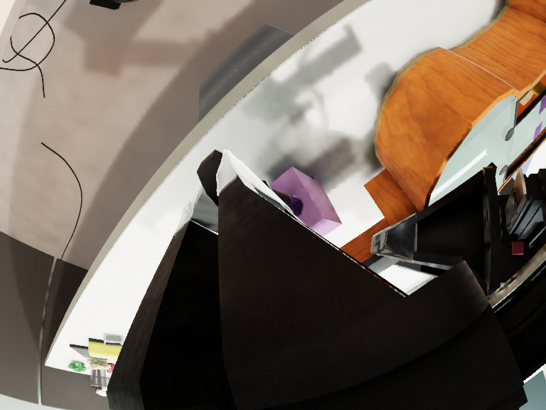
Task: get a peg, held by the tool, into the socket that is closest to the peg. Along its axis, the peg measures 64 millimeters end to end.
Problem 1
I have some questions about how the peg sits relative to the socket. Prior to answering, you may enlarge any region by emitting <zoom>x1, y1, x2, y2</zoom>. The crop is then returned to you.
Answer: <zoom>230, 140, 330, 240</zoom>
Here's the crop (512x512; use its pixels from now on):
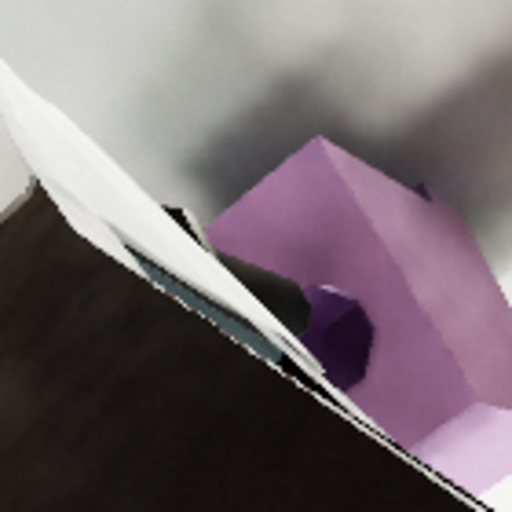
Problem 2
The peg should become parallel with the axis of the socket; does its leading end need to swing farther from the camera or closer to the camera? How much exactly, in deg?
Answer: closer, 6°
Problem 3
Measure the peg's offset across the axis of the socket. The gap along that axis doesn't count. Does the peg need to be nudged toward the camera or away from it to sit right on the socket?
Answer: Toward it
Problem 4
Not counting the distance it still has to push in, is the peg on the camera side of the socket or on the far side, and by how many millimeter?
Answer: On the far side, 3.0 mm.
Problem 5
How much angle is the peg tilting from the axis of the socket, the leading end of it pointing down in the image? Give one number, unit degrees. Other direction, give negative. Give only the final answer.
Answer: 0
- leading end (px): [291, 317]
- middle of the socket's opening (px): [318, 343]
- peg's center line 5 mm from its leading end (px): [272, 310]
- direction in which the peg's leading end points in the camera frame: [0.45, 0.12, 0.89]
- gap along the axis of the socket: 2.1 mm
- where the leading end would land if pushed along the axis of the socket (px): [301, 320]
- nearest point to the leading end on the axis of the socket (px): [309, 341]
